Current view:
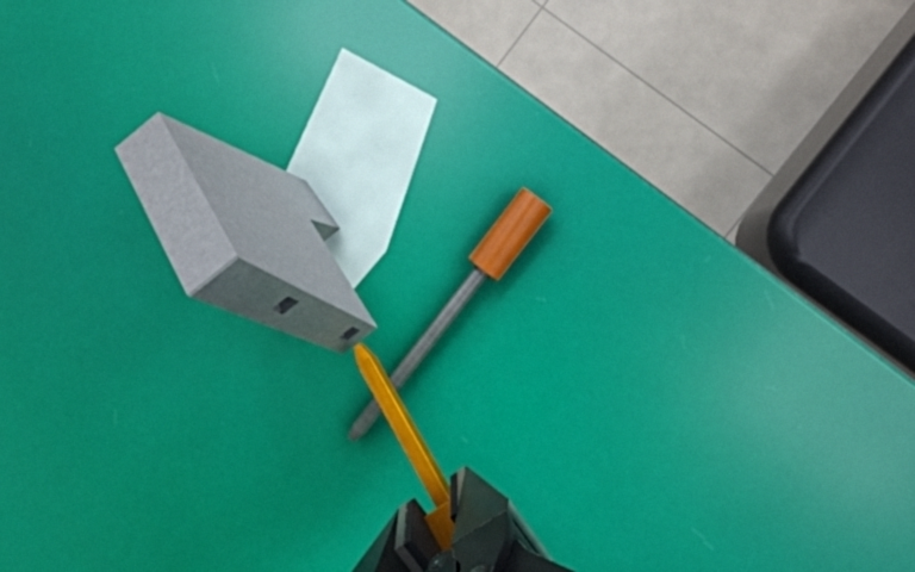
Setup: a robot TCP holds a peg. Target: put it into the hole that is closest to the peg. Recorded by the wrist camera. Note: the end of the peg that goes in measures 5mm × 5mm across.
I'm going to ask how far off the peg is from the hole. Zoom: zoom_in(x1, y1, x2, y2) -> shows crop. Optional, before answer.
zoom_in(300, 300, 420, 420)
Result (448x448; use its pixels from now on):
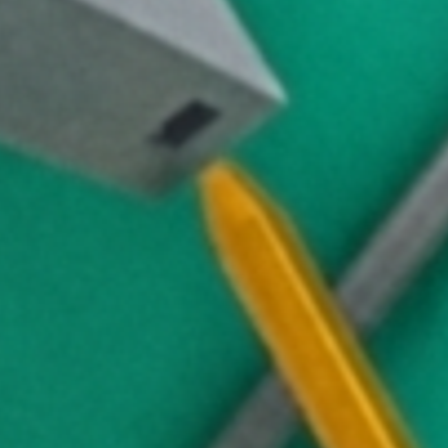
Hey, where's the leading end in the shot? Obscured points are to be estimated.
(214, 168)
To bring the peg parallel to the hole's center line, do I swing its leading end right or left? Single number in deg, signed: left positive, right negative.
2
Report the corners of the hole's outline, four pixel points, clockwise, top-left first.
(140, 140), (194, 98), (224, 112), (171, 153)
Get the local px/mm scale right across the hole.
12.2
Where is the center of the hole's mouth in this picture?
(183, 126)
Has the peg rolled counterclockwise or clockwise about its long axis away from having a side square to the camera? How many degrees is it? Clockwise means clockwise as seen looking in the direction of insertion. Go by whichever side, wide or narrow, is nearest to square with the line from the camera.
Hard to tell from this view: probably between 18 deg counterclockwise and 52 deg counterclockwise. A closer look or another angle would help.
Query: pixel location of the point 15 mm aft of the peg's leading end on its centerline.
(301, 323)
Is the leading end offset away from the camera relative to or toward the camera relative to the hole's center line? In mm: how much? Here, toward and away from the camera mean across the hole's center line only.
0 mm
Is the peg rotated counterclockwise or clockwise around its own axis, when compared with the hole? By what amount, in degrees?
Can't tell exactly from this view: probably between 12 deg clockwise and 22 deg counterclockwise. A closer look or another angle would help.
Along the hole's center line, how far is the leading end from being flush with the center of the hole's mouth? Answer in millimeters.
5 mm
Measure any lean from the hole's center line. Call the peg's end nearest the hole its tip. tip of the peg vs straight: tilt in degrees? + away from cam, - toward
-6°
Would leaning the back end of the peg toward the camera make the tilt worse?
No
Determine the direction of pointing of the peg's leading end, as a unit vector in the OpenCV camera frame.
[-0.51, -0.80, 0.31]
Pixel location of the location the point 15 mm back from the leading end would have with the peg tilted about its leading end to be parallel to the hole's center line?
(303, 315)
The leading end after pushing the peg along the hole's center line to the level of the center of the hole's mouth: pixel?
(187, 122)
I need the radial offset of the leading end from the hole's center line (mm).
0 mm
